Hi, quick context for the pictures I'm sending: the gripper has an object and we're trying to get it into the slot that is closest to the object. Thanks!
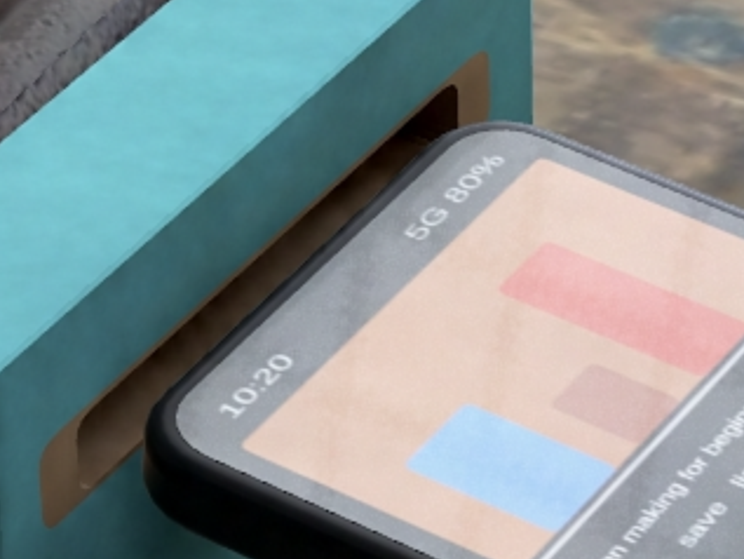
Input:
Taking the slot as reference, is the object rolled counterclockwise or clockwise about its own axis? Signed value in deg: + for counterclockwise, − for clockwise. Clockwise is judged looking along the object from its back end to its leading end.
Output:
-0.8

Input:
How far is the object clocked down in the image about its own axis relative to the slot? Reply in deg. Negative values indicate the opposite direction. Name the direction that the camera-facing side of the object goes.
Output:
-0.8

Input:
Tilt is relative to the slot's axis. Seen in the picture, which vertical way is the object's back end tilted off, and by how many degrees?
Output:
Down, 3.0°

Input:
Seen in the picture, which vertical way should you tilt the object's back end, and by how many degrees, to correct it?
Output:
Up, 3.0°

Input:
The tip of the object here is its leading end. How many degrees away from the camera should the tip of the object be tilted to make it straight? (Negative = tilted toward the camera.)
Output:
4.0°

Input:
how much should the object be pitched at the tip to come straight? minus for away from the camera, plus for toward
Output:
-4.0°

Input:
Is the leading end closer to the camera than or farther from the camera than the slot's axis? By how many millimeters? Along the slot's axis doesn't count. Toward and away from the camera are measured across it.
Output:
0.4 mm closer

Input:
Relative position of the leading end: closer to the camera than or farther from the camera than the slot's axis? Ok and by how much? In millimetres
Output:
0.4 mm closer
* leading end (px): (296, 290)
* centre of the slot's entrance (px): (275, 278)
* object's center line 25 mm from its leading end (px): (475, 366)
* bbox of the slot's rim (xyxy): [78, 92, 457, 480]
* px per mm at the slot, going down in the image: 8.3
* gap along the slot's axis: 3.4 mm
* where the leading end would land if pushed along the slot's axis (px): (272, 281)
